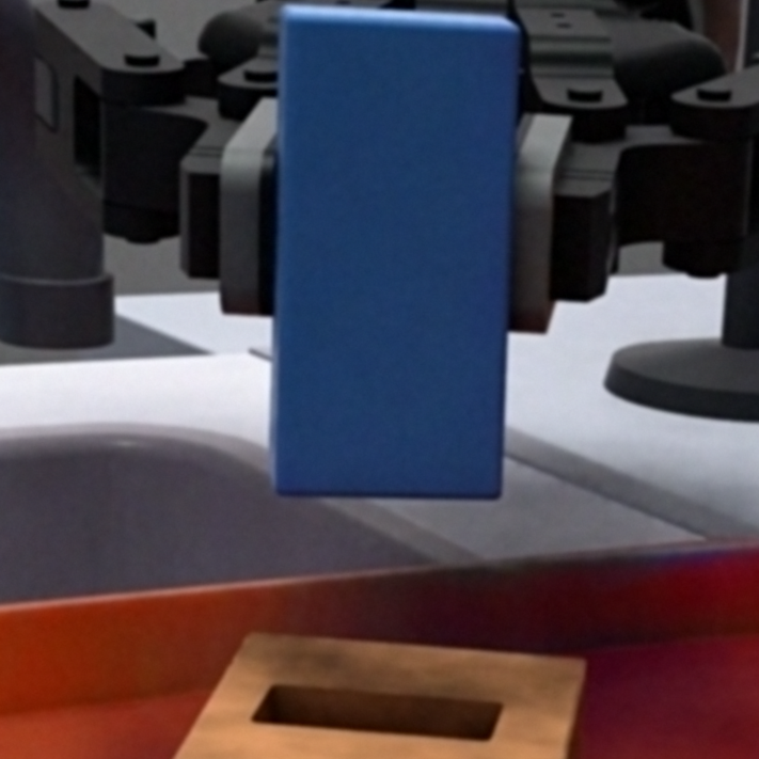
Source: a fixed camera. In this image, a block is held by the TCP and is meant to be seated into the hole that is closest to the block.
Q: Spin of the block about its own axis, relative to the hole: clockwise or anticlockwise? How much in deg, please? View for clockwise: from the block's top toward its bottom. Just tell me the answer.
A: 13.8° anticlockwise

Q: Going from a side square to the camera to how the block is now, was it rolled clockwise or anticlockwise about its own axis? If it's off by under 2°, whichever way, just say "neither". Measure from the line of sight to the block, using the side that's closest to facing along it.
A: anticlockwise

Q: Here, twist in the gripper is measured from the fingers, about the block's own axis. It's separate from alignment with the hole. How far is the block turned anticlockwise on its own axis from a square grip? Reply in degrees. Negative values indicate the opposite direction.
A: 13.4

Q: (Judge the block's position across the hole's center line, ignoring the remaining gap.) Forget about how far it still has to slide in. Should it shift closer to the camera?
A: Yes

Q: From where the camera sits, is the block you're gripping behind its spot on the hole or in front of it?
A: Behind
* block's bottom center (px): (384, 486)
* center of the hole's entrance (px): (379, 712)
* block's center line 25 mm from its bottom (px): (393, 297)
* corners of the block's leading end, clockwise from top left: (265, 470), (487, 475), (505, 502), (275, 498)
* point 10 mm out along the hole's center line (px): (382, 639)
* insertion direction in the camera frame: [-0.07, 0.96, 0.28]

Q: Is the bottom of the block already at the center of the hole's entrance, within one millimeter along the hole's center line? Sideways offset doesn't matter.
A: no
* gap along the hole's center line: 29 mm
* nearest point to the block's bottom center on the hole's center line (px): (389, 497)
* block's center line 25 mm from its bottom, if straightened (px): (393, 297)
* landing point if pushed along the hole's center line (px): (374, 699)
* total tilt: 0.1°
